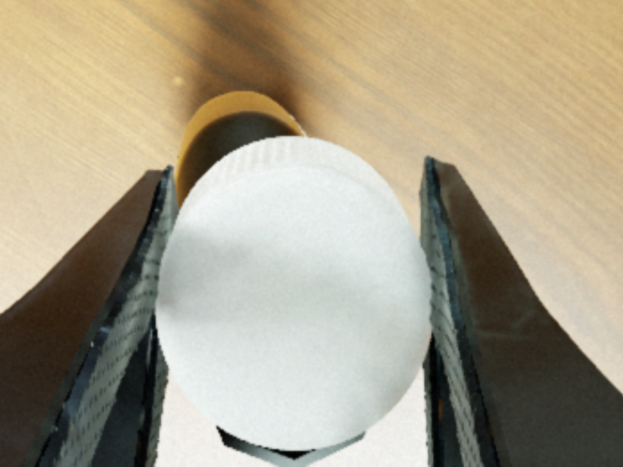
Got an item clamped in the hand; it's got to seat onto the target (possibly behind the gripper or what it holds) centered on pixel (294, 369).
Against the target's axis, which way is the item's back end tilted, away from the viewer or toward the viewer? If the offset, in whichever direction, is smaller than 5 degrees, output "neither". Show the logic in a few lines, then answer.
If it were straight, the item would be seen about 18° from end-on
It's seen about 16° from end-on
Its back end leans 18 - 16 = 2° toward the viewer, so its leading end points away from the viewer
Answer: neither

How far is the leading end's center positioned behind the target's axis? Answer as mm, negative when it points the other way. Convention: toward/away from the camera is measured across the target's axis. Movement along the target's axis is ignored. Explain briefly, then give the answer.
Leading end at (292, 260), target at (294, 369)
Gap along the axis ≈ 3.7 mm
Pushed straight on, it lands at (289, 251)
Its miss has a component of 114.5 px toward the viewer
Scale that way ≈ 7.9 px/mm
Offset = 114.5 / 7.9 = 14.5 mm
Answer: -14.5

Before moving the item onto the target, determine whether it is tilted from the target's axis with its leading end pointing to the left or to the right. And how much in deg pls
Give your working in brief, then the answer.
Leading end at (292, 260)
10 mm back along its center line: (293, 286)
If it were straight, that would be at (301, 288)
The difference has a component of 7.4 px to the left
At about 8.91 px/mm, that's 7.4 / 8.91 = 0.8 mm
Its back end leans asin(0.8 / 10) = 5° that way, so its leading end points to the right
Answer: 5 degrees right

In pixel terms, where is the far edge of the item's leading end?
(325, 383)

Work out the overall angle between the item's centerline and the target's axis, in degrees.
5
